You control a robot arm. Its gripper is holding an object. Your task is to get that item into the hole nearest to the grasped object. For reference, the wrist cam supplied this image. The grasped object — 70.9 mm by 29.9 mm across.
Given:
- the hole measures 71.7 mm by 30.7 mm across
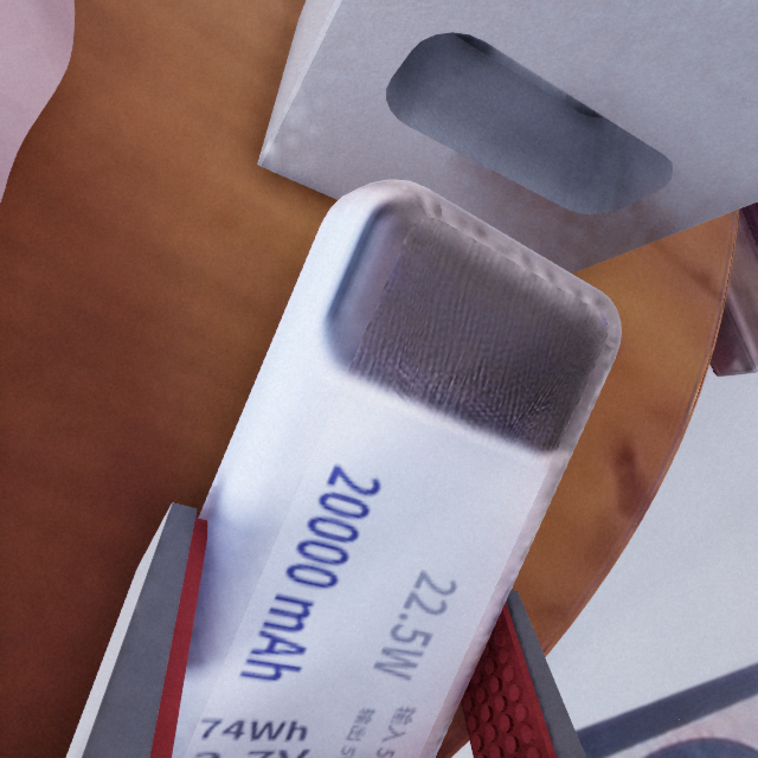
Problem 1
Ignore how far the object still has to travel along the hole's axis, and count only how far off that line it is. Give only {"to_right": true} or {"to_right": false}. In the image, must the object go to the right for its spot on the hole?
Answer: {"to_right": true}
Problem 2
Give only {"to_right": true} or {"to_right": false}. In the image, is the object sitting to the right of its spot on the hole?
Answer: {"to_right": false}
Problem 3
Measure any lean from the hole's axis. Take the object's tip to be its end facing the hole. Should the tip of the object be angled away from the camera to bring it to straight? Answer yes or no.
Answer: yes
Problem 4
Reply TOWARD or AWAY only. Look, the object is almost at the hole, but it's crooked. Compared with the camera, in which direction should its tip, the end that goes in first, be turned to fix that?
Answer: AWAY
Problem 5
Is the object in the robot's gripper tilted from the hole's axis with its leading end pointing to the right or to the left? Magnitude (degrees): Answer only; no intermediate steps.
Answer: 14° right
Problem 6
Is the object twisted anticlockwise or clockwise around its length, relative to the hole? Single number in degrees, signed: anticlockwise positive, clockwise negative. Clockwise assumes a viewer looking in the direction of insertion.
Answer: -1
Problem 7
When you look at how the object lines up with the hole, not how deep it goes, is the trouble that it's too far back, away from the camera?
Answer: No
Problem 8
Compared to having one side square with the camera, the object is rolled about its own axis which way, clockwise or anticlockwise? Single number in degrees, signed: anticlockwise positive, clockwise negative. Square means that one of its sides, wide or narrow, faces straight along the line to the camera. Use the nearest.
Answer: -29
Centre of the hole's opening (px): (532, 140)
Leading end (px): (497, 241)
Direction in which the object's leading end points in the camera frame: [0.39, -0.92, -0.05]
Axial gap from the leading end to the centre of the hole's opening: 30 mm
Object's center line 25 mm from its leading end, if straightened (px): (478, 351)
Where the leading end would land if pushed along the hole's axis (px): (516, 124)
